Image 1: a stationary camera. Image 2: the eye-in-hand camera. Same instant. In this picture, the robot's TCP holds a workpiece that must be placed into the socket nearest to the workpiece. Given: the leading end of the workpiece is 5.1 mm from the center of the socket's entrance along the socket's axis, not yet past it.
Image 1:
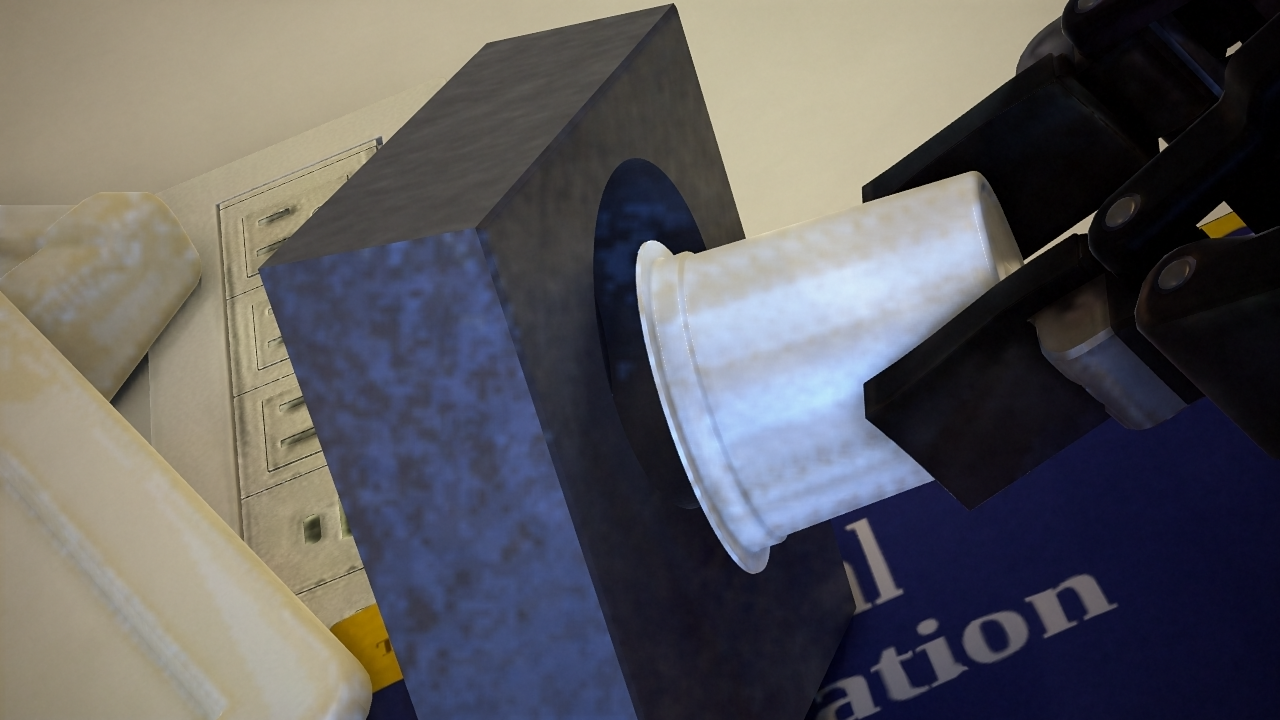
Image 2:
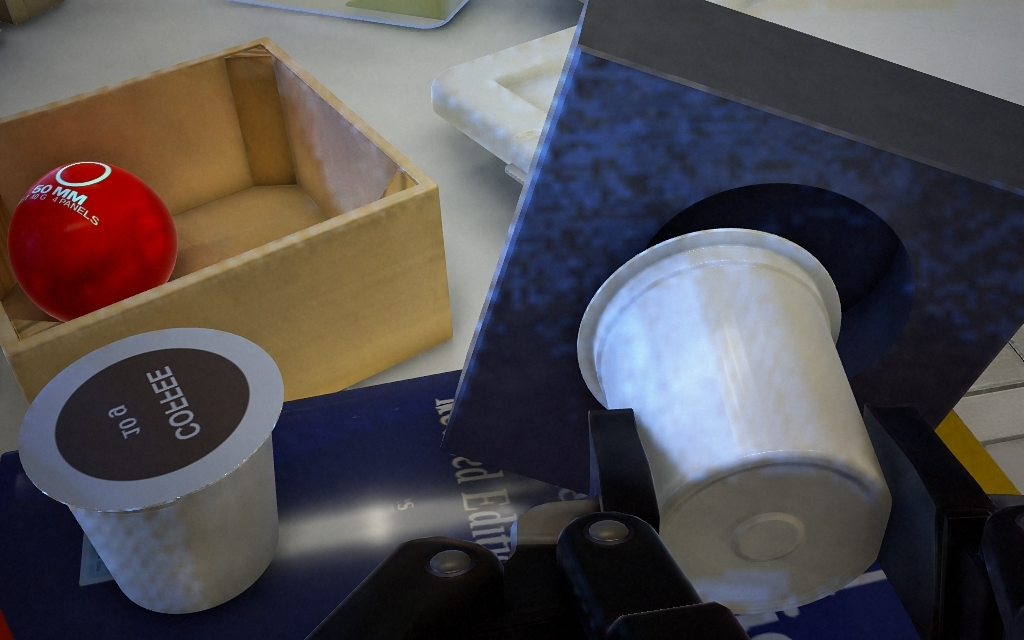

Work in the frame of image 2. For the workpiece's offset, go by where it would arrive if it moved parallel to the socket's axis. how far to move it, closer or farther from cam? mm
closer, 5 mm
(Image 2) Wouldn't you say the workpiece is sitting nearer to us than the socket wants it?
No
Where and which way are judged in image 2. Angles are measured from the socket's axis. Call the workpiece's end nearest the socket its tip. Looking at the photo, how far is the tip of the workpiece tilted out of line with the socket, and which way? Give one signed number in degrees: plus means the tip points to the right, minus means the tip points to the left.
-12°
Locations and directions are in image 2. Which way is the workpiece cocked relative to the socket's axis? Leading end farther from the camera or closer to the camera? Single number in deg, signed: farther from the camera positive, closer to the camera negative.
0
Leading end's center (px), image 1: [701, 407]
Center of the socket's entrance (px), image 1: [666, 332]
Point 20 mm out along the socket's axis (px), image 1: [799, 310]
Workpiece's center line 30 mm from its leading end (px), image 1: [906, 340]
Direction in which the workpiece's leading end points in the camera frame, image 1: [-0.92, 0.31, 0.23]
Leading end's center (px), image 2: [707, 338]
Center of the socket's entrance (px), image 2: [769, 299]
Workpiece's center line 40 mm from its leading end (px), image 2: [757, 507]
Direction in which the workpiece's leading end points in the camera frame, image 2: [-0.04, -0.63, 0.77]
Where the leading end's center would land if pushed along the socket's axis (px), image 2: [708, 319]
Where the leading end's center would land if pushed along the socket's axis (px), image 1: [667, 412]
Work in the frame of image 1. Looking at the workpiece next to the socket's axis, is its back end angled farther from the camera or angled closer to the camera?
Farther
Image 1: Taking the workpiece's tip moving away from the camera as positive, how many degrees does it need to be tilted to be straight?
8°
